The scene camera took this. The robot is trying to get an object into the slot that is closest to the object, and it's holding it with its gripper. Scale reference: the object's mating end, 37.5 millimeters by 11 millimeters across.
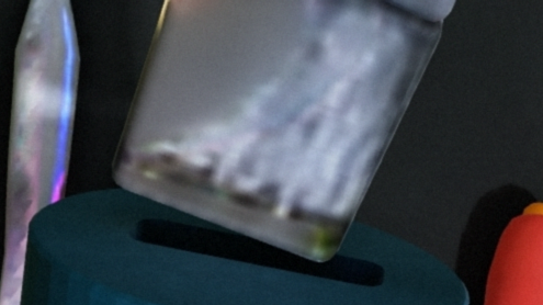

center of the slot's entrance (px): (261, 252)
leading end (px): (223, 216)
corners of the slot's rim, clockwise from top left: (143, 215), (385, 264), (383, 289), (123, 238)
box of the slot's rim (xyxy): [123, 215, 385, 289]
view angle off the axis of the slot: 73°
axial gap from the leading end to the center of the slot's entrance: 0.42 cm
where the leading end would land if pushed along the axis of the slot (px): (219, 241)

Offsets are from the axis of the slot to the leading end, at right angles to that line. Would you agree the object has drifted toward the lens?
No

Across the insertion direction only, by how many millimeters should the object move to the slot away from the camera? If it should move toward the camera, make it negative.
-2.0 mm

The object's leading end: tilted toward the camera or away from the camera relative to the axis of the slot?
away

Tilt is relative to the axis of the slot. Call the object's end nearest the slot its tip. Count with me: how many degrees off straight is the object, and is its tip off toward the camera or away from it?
16 degrees, away from the camera.

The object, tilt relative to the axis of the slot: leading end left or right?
left

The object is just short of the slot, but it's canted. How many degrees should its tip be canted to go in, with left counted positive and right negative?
-11°
